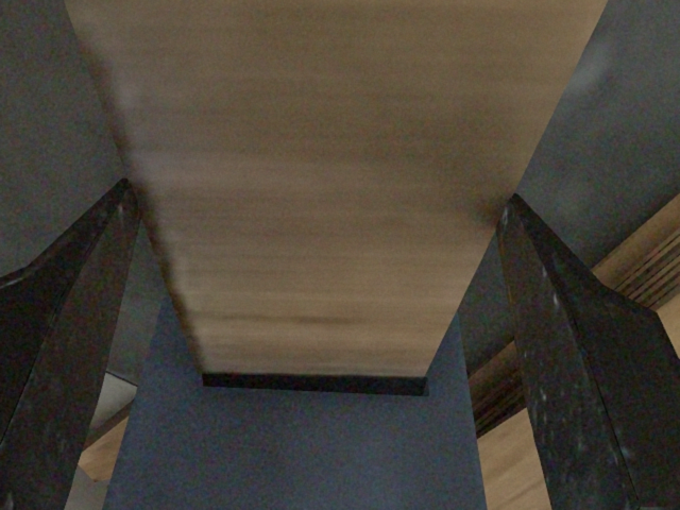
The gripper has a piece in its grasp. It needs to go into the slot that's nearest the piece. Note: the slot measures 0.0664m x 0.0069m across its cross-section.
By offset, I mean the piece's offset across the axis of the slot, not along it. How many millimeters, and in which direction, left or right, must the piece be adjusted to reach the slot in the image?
1 mm, right
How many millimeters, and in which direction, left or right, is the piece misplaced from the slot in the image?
1 mm, left
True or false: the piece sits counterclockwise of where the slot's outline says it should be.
True.
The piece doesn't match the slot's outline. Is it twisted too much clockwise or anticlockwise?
anticlockwise
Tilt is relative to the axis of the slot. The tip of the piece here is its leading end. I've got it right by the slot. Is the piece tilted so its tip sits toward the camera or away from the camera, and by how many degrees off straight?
Tip away from the camera, 15°
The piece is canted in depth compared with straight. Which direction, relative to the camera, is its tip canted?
Away from the camera
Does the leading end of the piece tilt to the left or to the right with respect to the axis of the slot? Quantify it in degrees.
1° left
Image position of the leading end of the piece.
(311, 371)
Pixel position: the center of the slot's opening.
(313, 381)
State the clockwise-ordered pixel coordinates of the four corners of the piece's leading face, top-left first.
(198, 363), (421, 370), (422, 380), (197, 373)
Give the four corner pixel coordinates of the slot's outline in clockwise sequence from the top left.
(200, 366), (427, 376), (429, 396), (196, 385)
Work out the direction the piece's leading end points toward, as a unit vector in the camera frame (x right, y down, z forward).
[-0.07, 0.52, 0.85]
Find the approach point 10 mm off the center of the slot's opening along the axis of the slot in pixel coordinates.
(314, 360)
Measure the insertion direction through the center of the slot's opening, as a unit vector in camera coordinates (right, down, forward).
[-0.05, 0.72, 0.69]
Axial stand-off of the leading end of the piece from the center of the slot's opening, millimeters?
7 mm
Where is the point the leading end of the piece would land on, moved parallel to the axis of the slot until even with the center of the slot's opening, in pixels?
(310, 387)
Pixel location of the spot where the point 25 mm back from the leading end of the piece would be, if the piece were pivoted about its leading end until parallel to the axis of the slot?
(313, 312)
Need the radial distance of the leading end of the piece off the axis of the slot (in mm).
2
